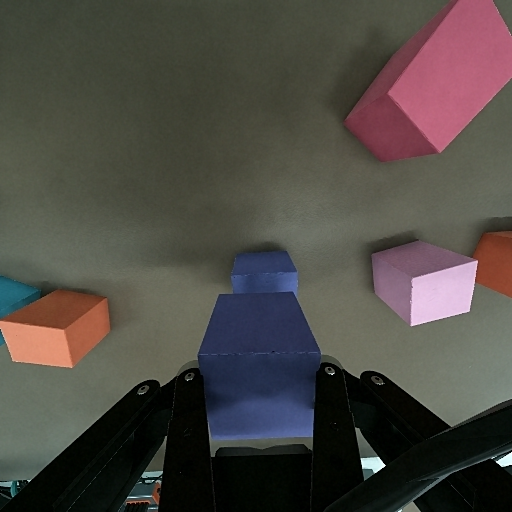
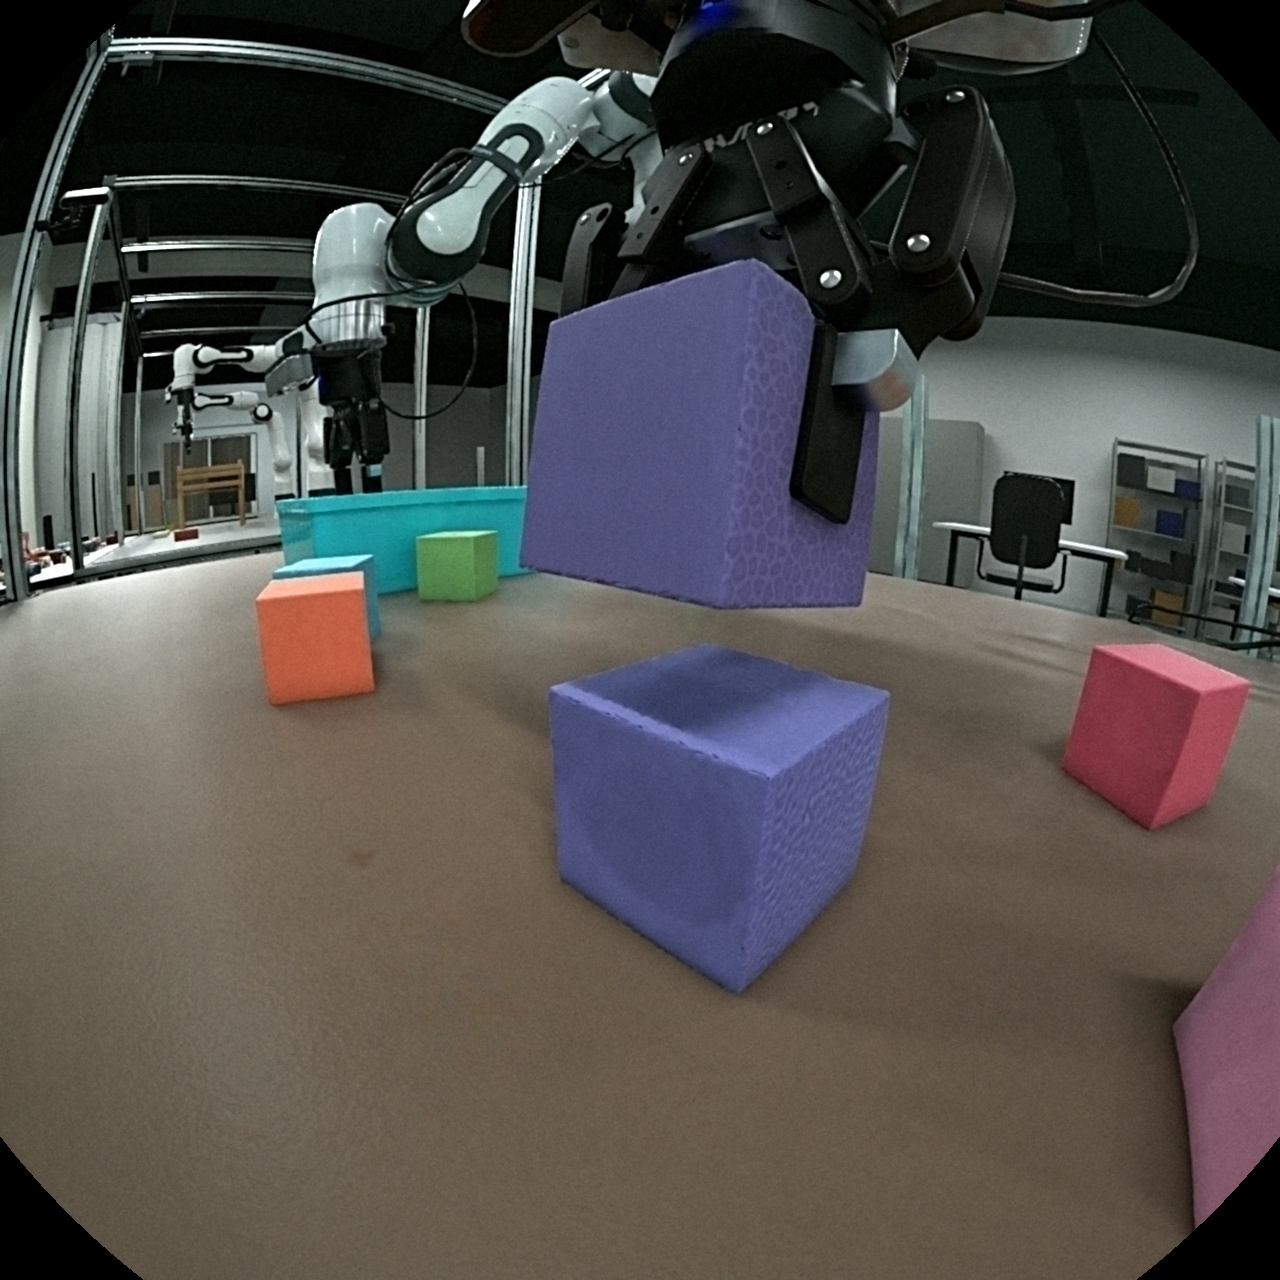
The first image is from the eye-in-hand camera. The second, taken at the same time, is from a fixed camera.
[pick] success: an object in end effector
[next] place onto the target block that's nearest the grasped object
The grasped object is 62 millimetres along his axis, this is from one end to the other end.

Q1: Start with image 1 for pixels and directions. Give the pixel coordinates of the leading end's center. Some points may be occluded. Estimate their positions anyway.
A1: (257, 323)
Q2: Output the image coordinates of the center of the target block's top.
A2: (265, 301)
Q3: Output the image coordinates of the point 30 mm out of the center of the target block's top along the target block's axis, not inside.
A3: (268, 324)
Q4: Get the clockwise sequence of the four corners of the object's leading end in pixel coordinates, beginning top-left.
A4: (218, 293), (293, 289), (292, 350), (225, 353)
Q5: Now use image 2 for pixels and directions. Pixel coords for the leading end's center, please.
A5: (694, 586)
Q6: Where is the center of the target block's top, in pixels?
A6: (728, 689)
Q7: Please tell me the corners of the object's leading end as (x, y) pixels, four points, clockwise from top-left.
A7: (515, 567), (680, 573), (863, 608), (719, 612)
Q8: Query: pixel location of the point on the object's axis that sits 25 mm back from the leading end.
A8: (706, 480)
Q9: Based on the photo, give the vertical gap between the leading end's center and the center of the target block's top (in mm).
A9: 23.9 mm
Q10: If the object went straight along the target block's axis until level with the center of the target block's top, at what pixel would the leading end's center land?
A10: (689, 682)
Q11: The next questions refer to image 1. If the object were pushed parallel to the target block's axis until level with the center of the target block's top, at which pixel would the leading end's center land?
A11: (256, 305)
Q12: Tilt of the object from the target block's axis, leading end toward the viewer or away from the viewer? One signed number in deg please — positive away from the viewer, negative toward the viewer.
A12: 6.9
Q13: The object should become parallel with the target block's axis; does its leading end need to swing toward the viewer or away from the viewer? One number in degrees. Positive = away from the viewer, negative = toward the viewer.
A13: -6.9
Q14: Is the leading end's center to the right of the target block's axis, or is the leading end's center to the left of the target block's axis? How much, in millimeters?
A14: left, 9.2 mm
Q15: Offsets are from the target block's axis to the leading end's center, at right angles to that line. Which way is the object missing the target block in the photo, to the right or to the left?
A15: It's missing it to the left.
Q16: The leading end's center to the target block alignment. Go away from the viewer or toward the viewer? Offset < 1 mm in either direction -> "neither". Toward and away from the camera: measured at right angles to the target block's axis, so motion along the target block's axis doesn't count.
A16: toward
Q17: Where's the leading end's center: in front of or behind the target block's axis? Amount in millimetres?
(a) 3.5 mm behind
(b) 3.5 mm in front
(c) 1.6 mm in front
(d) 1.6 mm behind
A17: a
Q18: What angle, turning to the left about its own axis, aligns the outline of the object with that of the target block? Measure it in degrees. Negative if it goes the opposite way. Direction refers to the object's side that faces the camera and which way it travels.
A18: 1.1
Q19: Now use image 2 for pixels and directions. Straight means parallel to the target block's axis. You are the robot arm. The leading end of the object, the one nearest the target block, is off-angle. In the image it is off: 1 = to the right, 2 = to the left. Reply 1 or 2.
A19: 2
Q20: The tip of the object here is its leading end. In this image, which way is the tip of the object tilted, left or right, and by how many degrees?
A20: Left, 4.2 degrees
